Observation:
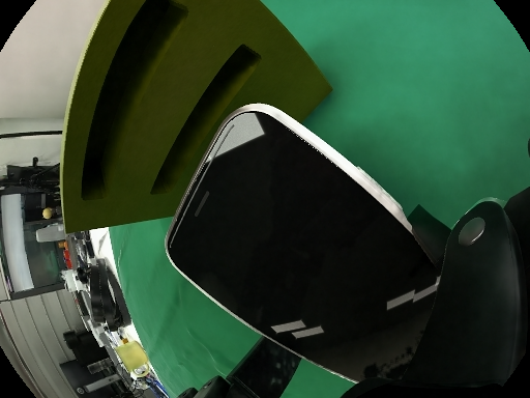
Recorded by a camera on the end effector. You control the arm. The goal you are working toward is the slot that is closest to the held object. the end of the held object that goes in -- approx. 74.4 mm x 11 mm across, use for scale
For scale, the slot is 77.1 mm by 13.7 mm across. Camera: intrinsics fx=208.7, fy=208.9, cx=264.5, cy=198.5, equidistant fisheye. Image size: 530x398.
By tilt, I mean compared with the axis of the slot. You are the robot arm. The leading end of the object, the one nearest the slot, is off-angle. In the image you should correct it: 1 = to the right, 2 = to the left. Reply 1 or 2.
1
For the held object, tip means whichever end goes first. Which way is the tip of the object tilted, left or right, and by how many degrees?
Left, 17 degrees
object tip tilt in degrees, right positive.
-17
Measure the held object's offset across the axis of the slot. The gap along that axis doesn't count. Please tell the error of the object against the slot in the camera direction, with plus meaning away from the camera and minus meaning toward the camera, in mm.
+1.5 mm
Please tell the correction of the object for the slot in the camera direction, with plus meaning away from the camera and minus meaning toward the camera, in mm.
-1.5 mm
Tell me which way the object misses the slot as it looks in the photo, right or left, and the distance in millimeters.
Left, 10.9 millimeters
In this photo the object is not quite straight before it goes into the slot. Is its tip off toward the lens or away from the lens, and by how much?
Toward the lens, 10°
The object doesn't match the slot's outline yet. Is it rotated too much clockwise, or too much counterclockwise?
It's rotated too much clockwise.
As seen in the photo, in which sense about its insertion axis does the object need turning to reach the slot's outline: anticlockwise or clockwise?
anticlockwise
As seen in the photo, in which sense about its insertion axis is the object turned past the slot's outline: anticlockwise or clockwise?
clockwise
